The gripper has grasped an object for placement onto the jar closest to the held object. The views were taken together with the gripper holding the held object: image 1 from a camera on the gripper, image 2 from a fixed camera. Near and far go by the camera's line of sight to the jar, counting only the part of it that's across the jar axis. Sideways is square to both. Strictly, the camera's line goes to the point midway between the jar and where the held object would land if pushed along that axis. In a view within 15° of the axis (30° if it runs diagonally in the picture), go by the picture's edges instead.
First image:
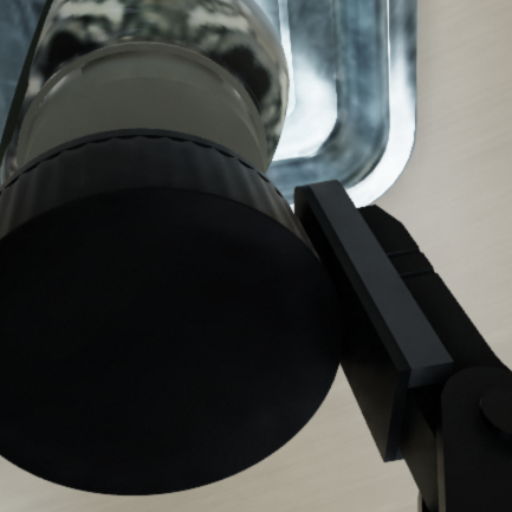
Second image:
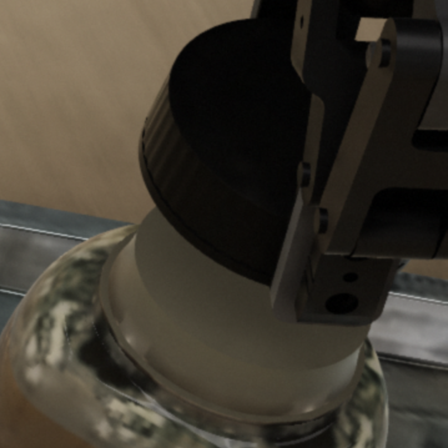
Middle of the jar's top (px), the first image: [143, 192]
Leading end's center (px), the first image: [135, 281]
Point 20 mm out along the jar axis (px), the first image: [145, 244]
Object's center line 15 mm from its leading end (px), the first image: [141, 341]
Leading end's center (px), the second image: [279, 183]
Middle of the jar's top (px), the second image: [253, 277]
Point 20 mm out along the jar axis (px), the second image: [287, 214]
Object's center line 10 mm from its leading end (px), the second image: [296, 151]
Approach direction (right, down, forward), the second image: [-0.17, 0.68, 0.71]
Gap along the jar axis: 26.1 mm
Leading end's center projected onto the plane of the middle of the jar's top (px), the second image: [236, 265]
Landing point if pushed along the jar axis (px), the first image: [134, 207]
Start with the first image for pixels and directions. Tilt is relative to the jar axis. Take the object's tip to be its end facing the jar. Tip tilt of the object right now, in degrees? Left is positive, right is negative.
+3°
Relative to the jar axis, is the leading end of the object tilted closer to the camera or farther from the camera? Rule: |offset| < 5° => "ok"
ok
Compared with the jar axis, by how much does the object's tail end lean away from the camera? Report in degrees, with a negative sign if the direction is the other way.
0
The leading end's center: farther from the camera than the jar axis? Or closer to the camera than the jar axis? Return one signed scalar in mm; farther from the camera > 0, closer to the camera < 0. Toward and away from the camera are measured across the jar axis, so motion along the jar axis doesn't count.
4.1
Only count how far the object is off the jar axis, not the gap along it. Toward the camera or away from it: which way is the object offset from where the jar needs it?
Away
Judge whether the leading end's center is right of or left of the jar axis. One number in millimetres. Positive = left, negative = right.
2.2
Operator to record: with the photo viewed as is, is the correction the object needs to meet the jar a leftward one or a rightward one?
Rightward
